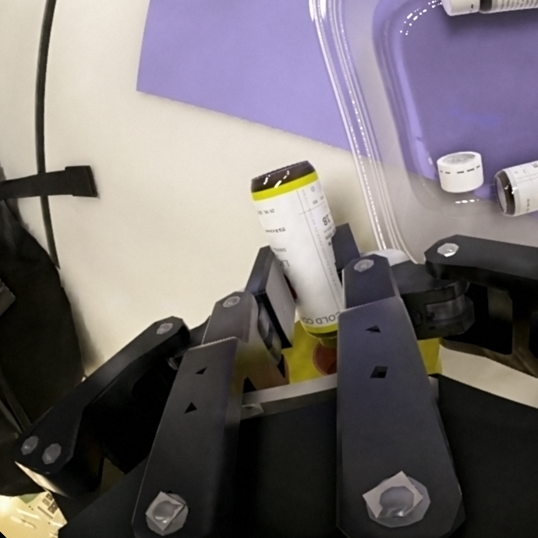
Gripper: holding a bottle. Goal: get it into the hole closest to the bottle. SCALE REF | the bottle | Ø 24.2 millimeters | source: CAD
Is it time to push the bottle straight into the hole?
No. Tilt the bottle's back end 7.6° toward the camera, pivoting on its leading end. Then slide it straight in.
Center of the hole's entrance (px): (349, 349)
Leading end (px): (339, 335)
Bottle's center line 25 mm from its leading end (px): (319, 284)
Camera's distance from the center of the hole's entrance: 14.3 cm
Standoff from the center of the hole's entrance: 10.0 mm
